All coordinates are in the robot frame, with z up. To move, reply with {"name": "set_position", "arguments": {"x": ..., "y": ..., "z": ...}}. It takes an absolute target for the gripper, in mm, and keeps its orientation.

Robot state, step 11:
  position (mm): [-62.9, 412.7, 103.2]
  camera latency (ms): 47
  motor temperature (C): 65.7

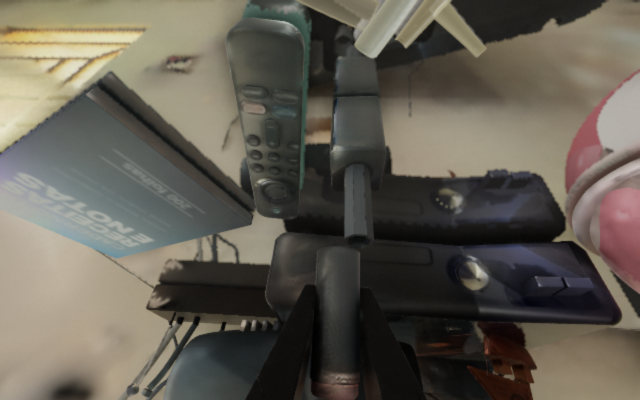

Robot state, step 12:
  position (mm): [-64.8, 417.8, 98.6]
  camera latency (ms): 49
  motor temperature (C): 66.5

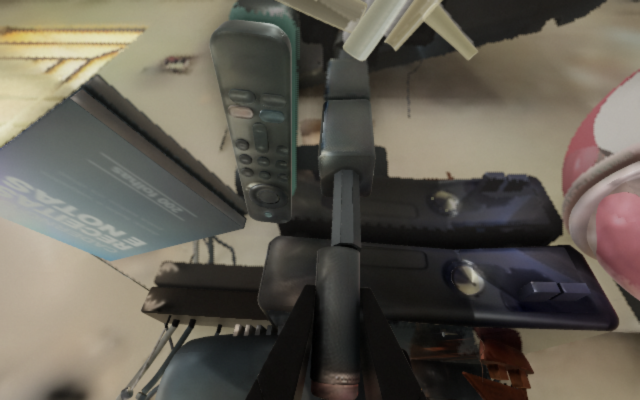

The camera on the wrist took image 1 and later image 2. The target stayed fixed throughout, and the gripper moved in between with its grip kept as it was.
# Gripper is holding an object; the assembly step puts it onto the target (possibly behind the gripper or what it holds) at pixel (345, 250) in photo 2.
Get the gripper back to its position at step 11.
{"name": "set_position", "arguments": {"x": -62.9, "y": 412.7, "z": 103.2}}
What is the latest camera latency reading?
49 ms
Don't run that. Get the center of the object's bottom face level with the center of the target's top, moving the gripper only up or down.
{"name": "set_position", "arguments": {"x": -64.8, "y": 417.8, "z": 96.9}}
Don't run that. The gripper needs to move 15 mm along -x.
{"name": "set_position", "arguments": {"x": -79.8, "y": 417.8, "z": 98.6}}
